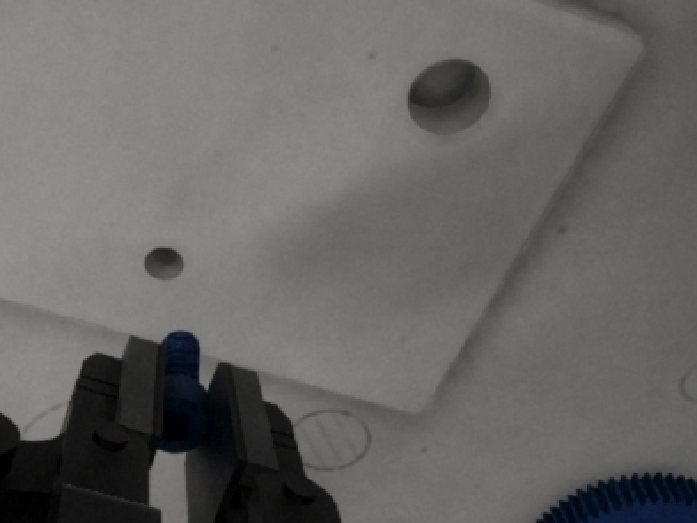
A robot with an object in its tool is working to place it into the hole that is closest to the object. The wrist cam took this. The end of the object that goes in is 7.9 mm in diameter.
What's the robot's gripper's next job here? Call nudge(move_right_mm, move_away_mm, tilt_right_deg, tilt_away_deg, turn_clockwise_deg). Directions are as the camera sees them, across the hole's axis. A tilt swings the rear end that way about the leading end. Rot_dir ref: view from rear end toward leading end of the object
nudge(-5.1, 0.6, 1, 8, 0)

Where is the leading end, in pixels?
[180, 347]

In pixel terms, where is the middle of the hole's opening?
[164, 264]

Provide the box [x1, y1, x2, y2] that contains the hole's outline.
[144, 248, 183, 280]

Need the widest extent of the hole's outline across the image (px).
39

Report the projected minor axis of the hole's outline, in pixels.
32

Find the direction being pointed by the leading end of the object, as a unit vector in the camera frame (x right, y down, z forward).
[0.04, -0.41, 0.91]

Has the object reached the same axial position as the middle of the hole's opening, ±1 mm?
No

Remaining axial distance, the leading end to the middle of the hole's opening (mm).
31.0 mm

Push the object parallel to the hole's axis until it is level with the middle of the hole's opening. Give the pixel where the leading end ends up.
[186, 264]

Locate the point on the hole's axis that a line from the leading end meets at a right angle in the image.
[155, 347]
